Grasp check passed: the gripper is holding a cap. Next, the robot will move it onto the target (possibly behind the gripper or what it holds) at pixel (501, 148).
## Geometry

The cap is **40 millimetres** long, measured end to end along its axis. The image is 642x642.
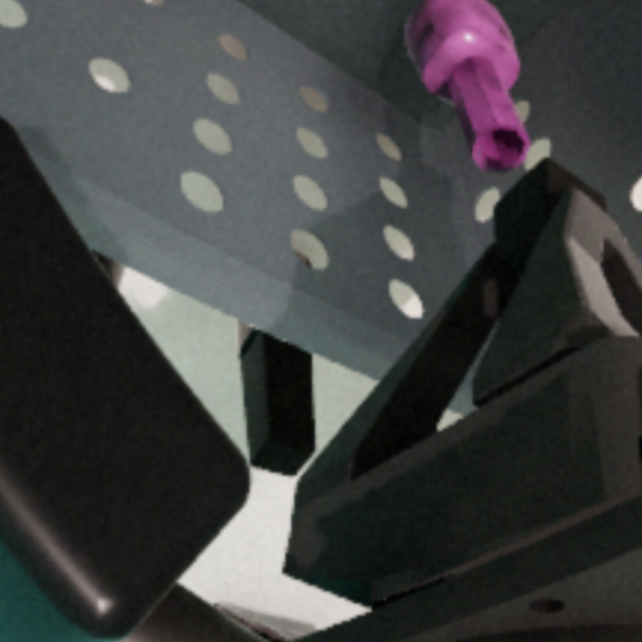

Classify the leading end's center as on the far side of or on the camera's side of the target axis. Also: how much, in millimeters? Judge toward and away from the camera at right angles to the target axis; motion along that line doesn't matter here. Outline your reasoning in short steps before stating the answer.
Leading end at [549, 204], target at [501, 148]
Gap along the axis ≈ 20.2 mm
Pushed straight on, it lands at [529, 157]
Its miss has a component of 18.4 px away from the camera
Scale that way ≈ 3.24 px/mm
Offset = 18.4 / 3.24 = 5.7 mm
Answer: Far side, 5.7 mm
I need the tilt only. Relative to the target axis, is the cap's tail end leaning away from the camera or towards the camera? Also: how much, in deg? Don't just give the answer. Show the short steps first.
Leading end at [549, 204]
10 mm back along its center line: [550, 231]
If it were straight, that would be at [561, 230]
The difference has a component of 2.5 px towards the camera
At about 3.33 px/mm, that's 2.5 / 3.33 = 0.8 mm
Its tail end leans asin(0.8 / 10) = 5° that way, so its leading end points away from the camera
Answer: Towards, 5°
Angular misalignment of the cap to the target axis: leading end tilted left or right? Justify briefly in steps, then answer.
Leading end at [549, 204]
10 mm back along its center line: [550, 231]
If it were straight, that would be at [561, 230]
The difference has a component of 10.2 px left
At about 4.47 px/mm, that's 10.2 / 4.47 = 2.3 mm
Its tail end leans asin(2.3 / 10) = 13° that way, so its leading end points right
Answer: Right
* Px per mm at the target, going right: 4.0
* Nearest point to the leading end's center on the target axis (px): [520, 196]
